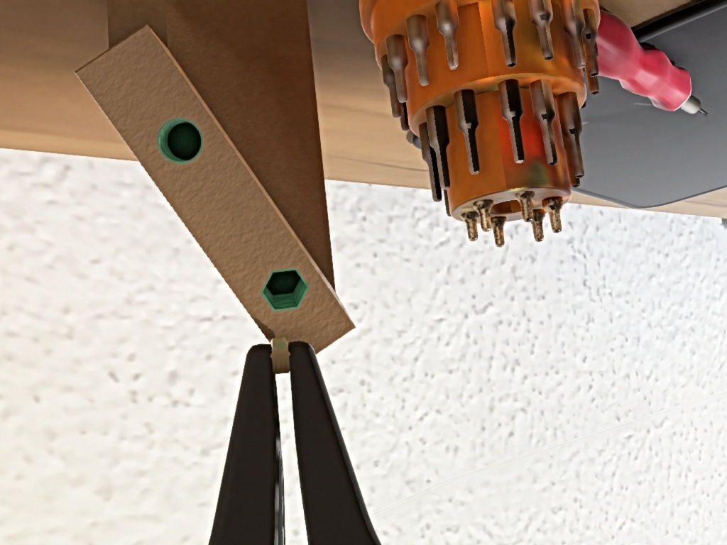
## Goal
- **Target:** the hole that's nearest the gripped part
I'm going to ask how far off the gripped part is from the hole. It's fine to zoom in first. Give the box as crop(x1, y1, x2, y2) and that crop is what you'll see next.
crop(150, 230, 390, 470)
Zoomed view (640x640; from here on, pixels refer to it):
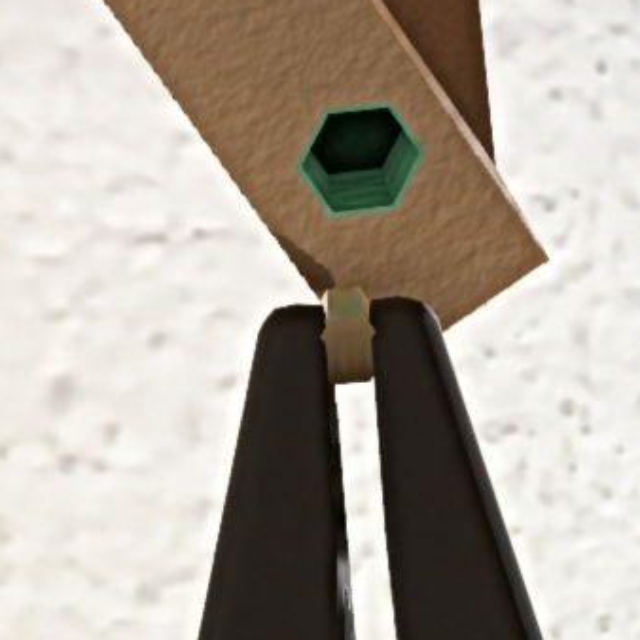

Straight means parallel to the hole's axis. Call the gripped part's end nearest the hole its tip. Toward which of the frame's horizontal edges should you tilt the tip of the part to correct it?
Toward the top edge

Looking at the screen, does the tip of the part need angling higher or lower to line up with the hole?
Higher

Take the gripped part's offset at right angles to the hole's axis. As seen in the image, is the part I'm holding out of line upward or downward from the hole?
downward

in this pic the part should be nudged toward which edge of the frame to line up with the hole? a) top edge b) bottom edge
a

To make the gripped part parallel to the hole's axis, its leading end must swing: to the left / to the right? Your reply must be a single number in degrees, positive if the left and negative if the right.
1.1

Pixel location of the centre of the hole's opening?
(360, 159)

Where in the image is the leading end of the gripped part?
(343, 296)

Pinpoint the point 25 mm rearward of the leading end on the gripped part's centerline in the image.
(348, 344)

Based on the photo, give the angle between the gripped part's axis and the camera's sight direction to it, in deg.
6.2 degrees

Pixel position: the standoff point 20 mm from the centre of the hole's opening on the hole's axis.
(375, 219)

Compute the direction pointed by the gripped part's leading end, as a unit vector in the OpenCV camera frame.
[-0.12, -0.02, 0.99]

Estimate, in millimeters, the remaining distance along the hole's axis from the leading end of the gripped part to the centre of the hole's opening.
Unclear when looking along the axis: probably 0 to 10 mm. A look from the side would settle it.

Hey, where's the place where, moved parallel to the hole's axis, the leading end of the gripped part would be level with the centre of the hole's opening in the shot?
(342, 295)
